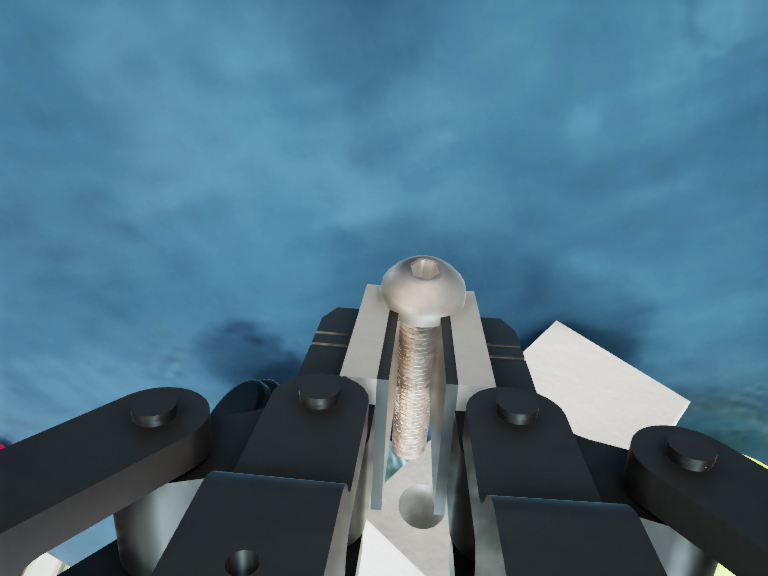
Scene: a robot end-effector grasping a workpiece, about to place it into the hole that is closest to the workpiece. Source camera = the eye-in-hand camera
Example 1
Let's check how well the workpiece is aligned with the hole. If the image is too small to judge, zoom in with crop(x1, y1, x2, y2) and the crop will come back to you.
crop(290, 340, 500, 550)
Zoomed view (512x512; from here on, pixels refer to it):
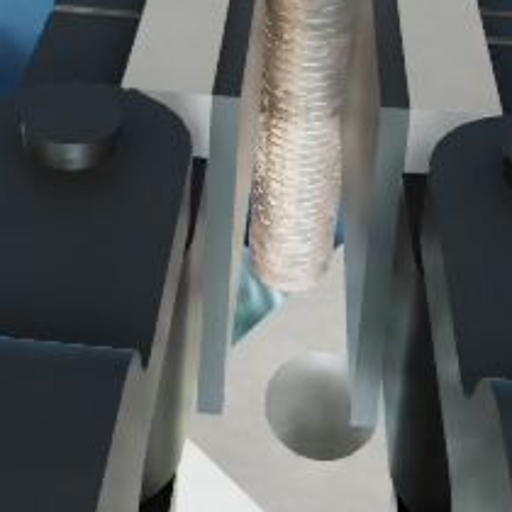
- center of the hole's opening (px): (321, 404)
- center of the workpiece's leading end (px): (289, 260)
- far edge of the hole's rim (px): (328, 352)
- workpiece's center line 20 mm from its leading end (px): (301, 131)
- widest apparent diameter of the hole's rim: 117 px
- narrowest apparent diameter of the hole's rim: 107 px
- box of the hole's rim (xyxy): [264, 352, 379, 460]
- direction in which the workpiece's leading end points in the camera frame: [-0.02, 0.73, 0.69]
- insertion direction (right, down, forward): [-0.03, 0.72, 0.69]
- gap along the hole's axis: 23.8 mm
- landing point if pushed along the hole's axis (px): (276, 382)
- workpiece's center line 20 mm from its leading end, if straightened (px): (303, 133)

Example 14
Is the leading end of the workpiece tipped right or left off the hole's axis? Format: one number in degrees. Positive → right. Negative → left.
1

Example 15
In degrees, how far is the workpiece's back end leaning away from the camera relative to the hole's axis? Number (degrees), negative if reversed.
0

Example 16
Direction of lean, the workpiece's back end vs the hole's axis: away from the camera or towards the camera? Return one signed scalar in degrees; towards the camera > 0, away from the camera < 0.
0

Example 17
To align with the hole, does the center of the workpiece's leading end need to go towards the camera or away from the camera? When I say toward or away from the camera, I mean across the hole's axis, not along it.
towards
